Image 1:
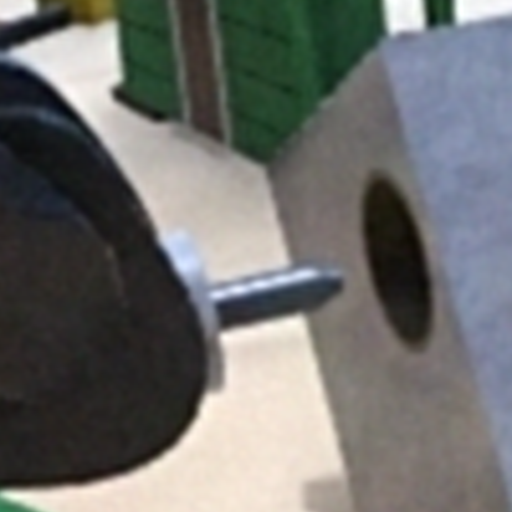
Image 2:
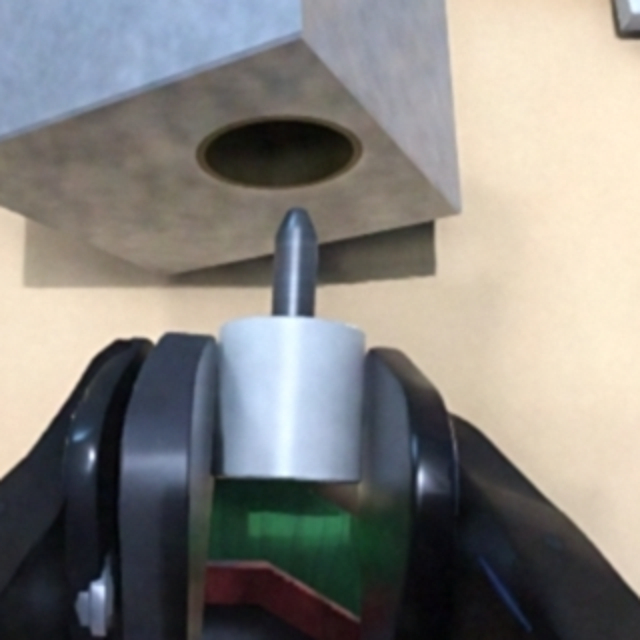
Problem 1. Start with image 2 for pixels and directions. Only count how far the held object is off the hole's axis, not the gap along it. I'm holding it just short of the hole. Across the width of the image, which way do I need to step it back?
To the left.
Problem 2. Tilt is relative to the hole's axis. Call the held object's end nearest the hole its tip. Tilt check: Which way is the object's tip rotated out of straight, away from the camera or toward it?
The tip is rotated 2° toward the camera.
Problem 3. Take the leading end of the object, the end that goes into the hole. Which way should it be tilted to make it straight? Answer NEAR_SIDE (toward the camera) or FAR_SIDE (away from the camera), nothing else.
FAR_SIDE
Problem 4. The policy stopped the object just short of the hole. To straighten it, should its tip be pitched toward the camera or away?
Its tip should be pitched away from the camera.
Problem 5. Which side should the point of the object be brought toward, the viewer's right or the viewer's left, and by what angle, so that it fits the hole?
The viewer's left, 5°
